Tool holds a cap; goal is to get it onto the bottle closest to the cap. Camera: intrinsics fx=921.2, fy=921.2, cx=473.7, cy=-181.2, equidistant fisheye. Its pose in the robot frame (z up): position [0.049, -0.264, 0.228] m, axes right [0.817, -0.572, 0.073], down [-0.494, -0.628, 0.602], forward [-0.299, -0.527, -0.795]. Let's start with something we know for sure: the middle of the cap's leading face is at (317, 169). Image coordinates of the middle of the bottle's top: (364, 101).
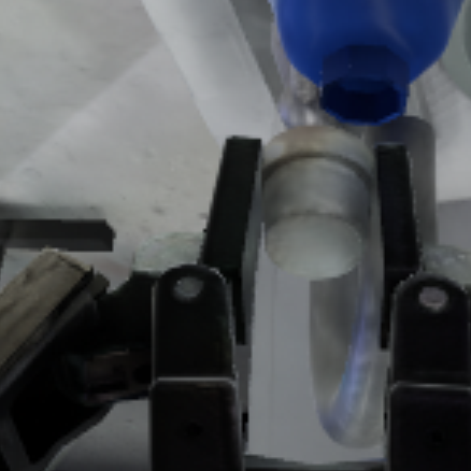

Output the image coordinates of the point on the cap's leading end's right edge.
(377, 171)
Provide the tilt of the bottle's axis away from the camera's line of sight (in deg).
55°
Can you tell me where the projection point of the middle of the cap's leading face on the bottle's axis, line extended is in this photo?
(363, 158)
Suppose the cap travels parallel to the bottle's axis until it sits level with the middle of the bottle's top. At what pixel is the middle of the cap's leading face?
(319, 112)
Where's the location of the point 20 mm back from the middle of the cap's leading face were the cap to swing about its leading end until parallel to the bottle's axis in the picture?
(314, 254)
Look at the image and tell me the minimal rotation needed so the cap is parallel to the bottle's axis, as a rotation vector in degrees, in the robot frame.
[15, -13, 0]
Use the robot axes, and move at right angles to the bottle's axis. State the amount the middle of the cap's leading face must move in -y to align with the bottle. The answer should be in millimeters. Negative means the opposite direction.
2.6
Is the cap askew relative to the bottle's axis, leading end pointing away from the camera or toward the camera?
away
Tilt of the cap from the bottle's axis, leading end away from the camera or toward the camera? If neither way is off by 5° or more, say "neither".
away
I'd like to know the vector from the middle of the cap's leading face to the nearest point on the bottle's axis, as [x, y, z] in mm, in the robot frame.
[10.5, -2.6, 0.0]
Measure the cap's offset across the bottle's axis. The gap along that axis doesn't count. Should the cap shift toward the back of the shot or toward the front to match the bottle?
Toward the front
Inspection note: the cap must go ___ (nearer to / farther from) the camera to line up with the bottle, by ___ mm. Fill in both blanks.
Nearer to, 5.1 mm
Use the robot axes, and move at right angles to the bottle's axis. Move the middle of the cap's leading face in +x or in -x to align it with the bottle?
+x
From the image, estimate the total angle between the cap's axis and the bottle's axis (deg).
20°
